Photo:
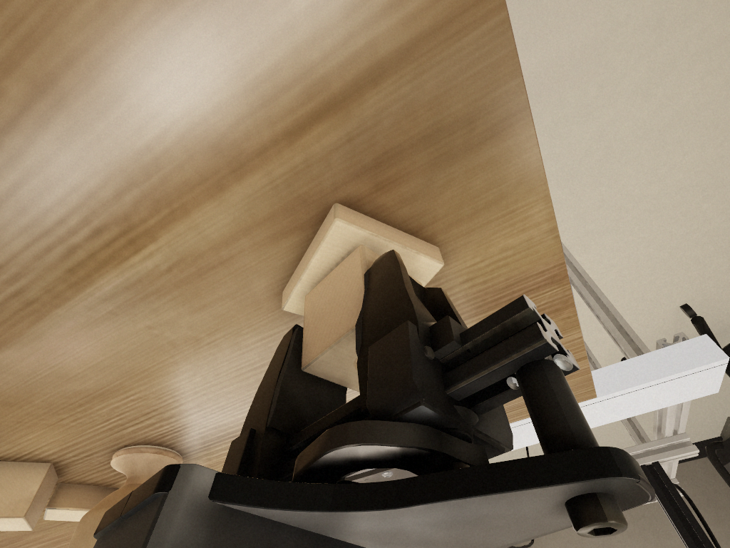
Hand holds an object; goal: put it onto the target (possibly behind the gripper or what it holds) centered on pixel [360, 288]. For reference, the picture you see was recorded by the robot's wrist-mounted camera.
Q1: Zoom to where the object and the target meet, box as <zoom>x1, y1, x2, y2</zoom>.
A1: <zoom>240, 140, 530, 430</zoom>
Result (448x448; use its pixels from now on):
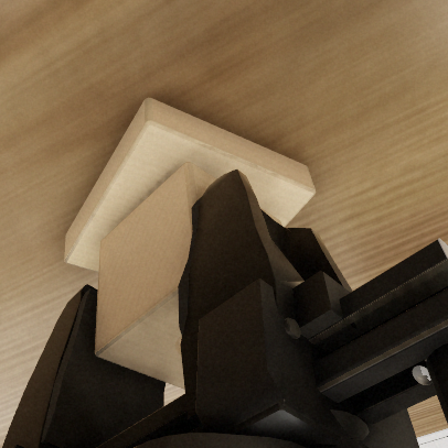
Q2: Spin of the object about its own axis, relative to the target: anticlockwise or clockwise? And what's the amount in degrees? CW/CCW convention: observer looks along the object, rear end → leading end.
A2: 12 deg clockwise
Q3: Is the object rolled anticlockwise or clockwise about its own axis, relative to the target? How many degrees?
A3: 12 deg clockwise
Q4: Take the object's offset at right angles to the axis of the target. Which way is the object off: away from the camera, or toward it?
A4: toward
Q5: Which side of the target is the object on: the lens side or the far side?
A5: the lens side
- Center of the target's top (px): [186, 228]
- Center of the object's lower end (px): [190, 232]
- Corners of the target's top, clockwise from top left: [147, 119], [319, 191], [213, 306], [61, 263]
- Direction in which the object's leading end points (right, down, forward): [-0.09, -0.68, 0.73]
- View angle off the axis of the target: 46 deg
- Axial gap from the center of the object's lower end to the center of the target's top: 3.1 mm
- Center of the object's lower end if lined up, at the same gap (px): [187, 238]
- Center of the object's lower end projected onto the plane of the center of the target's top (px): [189, 222]
